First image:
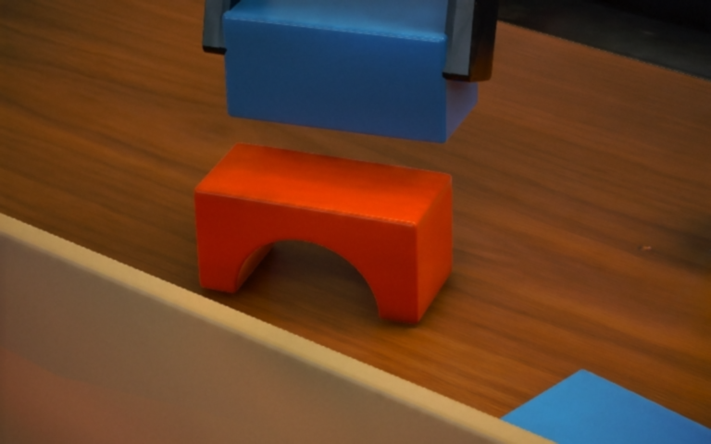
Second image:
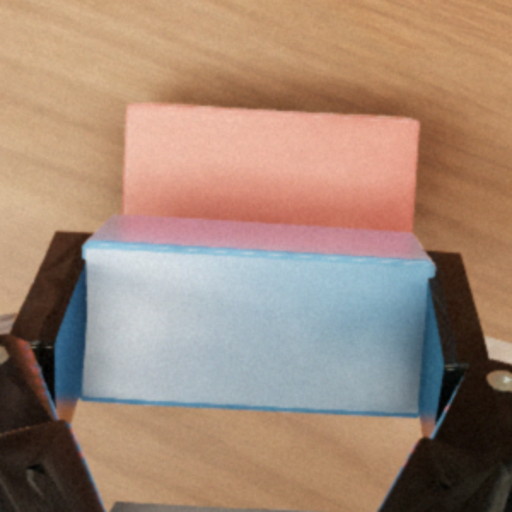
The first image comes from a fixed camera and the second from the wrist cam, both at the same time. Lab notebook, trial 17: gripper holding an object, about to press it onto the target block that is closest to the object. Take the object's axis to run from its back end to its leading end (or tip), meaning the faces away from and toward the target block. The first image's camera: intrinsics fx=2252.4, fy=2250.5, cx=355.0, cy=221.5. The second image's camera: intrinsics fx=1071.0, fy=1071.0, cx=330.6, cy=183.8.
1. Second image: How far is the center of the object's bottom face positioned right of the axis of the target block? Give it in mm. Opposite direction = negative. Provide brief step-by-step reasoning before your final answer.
Leading end at (259, 292), target block at (269, 182)
Gap along the axis ≈ 10.3 mm
Pushed straight on, it lands at (261, 282)
Its miss has a component of 7.9 px left
Scale that way ≈ 4.89 px/mm
Offset = 7.9 / 4.89 = 1.6 mm
=> -1.6
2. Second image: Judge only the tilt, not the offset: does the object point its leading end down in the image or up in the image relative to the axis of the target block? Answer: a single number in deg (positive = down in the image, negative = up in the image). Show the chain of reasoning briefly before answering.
Leading end at (259, 292)
20 mm back along its center line: (257, 317)
If it were straight, that would be at (254, 314)
The difference has a component of 3.2 px down in the image
At about 5.54 px/mm, that's 3.2 / 5.54 = 0.6 mm
Its back end leans asin(0.6 / 20) = 2° that way, so its leading end points up in the image
=> -2
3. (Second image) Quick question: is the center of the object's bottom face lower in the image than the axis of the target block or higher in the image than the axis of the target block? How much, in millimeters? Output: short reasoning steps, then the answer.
Leading end at (259, 292), target block at (269, 182)
Gap along the axis ≈ 10.3 mm
Pushed straight on, it lands at (261, 282)
Its miss has a component of 100.3 px down in the image
Scale that way ≈ 4.84 px/mm
Offset = 100.3 / 4.84 = 20.7 mm
=> 20.7 mm lower
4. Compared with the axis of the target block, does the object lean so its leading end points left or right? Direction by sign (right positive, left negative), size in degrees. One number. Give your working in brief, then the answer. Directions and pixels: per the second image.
Leading end at (259, 292)
20 mm back along its center line: (257, 317)
If it were straight, that would be at (254, 314)
The difference has a component of 2.6 px right
At about 5.64 px/mm, that's 2.6 / 5.64 = 0.5 mm
Its back end leans asin(0.5 / 20) = 1° that way, so its leading end points left
=> -1
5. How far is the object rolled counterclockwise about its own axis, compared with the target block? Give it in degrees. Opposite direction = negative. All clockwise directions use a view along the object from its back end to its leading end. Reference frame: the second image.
-1
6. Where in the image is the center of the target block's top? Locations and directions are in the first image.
(323, 180)
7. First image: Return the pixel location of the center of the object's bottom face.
(352, 110)
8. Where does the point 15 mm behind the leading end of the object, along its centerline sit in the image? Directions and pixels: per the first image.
(351, 57)
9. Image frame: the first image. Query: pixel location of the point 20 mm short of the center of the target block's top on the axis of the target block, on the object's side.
(322, 109)
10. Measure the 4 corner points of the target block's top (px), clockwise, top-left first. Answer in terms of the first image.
(236, 140), (453, 172), (417, 224), (192, 189)
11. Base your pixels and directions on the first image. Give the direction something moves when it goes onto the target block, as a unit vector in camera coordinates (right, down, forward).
[0.01, 0.88, 0.47]
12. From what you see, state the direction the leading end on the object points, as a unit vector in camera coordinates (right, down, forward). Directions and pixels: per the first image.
[0.03, 0.90, 0.44]
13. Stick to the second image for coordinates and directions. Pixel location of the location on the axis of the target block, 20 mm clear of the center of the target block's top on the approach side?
(265, 192)
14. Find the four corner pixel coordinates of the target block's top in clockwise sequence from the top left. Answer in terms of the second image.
(123, 103), (419, 118), (411, 260), (119, 246)
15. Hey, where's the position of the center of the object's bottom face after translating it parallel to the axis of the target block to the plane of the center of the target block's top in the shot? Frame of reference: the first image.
(353, 146)
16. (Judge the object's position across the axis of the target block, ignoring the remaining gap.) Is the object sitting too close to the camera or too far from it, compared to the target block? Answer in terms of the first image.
Too far
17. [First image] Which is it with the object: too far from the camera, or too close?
Too far from the camera, 19.3 mm.
